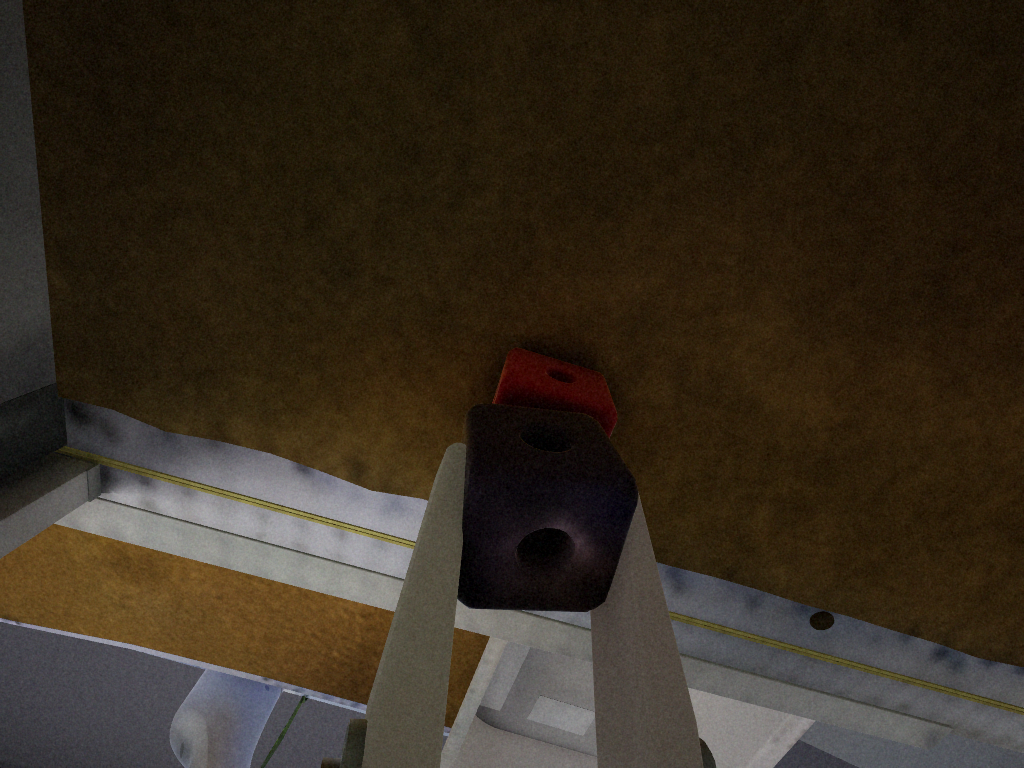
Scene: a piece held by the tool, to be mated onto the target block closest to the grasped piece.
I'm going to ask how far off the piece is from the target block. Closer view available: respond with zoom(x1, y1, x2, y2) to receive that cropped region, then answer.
zoom(320, 310, 640, 630)
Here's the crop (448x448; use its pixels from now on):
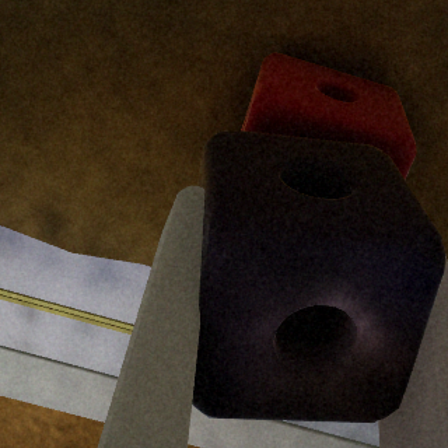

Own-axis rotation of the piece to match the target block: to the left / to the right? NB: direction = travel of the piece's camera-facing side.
Right

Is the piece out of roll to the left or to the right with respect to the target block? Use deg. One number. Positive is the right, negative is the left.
-6.1

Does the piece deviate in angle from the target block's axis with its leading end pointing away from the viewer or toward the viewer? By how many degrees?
Toward, 0.1 degrees

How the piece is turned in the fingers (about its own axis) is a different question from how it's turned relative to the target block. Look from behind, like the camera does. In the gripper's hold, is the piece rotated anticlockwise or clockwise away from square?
It's rotated anticlockwise by 5.3 degrees.

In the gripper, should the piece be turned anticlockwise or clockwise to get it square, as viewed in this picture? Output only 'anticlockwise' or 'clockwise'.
clockwise

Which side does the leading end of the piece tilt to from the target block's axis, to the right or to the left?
Left

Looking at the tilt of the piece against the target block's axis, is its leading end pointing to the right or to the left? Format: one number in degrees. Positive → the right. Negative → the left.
-11.4

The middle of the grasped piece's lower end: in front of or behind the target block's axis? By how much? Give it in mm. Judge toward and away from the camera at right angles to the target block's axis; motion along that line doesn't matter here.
Behind, 1 mm

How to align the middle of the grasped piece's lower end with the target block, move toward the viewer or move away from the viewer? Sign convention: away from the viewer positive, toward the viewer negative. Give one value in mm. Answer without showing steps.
-1
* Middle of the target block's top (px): (311, 196)
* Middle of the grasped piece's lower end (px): (282, 212)
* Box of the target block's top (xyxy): [214, 101, 417, 281]
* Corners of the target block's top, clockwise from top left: (256, 101), (417, 149), (361, 281), (214, 238)
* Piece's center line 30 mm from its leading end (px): (310, 320)
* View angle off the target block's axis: 29.9 degrees
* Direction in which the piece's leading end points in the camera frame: [-0.12, -0.38, 0.92]
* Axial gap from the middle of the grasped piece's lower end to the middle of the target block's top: 5 mm
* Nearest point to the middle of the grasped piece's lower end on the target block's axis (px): (311, 209)
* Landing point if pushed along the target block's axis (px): (283, 198)
